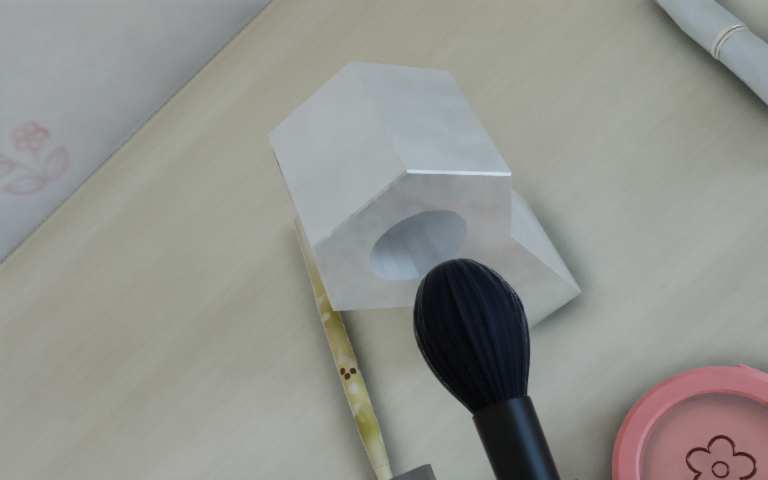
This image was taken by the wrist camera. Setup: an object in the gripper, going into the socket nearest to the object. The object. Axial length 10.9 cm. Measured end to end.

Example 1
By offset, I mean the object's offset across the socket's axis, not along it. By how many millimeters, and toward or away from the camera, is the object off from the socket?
5 mm toward the camera.
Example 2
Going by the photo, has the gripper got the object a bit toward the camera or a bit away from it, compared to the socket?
A bit toward the camera, 5 mm.
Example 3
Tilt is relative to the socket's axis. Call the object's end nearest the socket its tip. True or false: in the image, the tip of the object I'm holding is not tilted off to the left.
True
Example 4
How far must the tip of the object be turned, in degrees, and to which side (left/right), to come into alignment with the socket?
5 degrees, left
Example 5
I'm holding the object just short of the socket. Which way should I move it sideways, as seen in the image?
Left.
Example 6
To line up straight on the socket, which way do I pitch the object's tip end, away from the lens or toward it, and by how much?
Away from the lens, 11°
